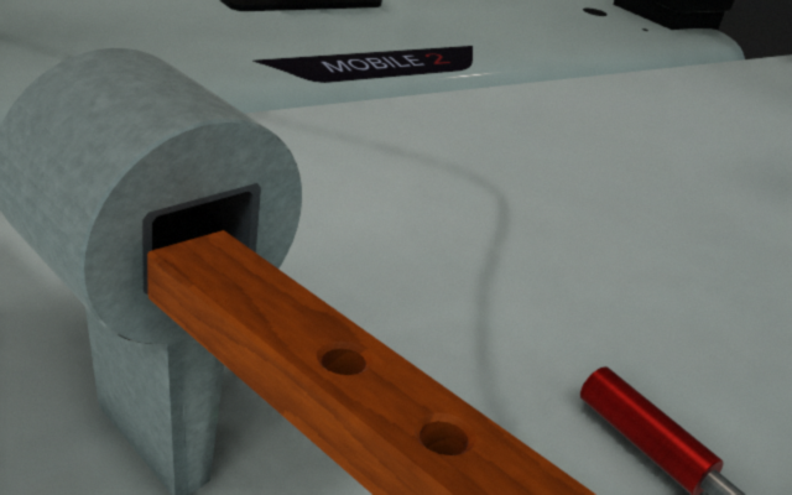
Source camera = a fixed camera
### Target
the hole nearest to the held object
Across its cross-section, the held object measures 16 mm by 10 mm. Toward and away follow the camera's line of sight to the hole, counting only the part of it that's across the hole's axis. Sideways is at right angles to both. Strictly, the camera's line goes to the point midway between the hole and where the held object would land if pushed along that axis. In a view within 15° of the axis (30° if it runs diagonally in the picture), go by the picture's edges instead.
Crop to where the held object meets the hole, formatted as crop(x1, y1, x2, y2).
crop(0, 10, 460, 470)
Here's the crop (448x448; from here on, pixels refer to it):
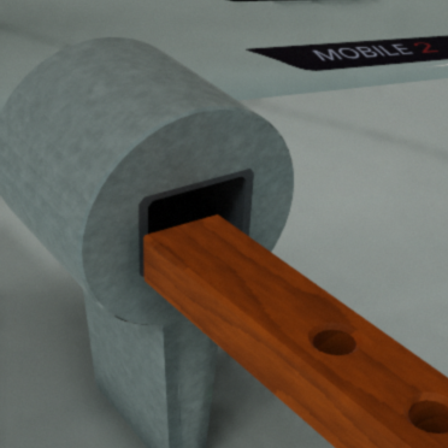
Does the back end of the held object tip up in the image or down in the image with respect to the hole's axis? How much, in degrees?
up, 3°
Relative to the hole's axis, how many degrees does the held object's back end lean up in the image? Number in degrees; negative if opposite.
3
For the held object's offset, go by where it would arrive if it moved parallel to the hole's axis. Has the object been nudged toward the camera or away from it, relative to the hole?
Toward it
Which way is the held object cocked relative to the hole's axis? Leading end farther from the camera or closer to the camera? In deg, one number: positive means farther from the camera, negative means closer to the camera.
2
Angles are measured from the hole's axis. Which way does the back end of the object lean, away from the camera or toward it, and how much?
Toward the camera, 2 degrees.
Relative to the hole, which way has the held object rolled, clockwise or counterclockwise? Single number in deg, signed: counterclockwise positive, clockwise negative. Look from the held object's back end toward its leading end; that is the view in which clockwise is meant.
-2
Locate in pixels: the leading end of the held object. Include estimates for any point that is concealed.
(181, 246)
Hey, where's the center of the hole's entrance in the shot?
(198, 222)
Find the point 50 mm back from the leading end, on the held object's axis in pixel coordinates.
(367, 392)
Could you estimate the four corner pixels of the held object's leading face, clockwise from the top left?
(141, 233), (218, 212), (217, 257), (142, 281)
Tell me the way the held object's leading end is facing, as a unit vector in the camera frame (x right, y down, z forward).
[-0.70, -0.42, 0.58]
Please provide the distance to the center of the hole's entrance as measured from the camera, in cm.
15.4 cm
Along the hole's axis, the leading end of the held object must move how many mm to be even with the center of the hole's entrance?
3.6 mm
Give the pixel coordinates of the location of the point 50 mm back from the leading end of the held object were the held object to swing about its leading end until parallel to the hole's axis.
(362, 409)
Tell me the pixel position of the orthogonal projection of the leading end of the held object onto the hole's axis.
(208, 231)
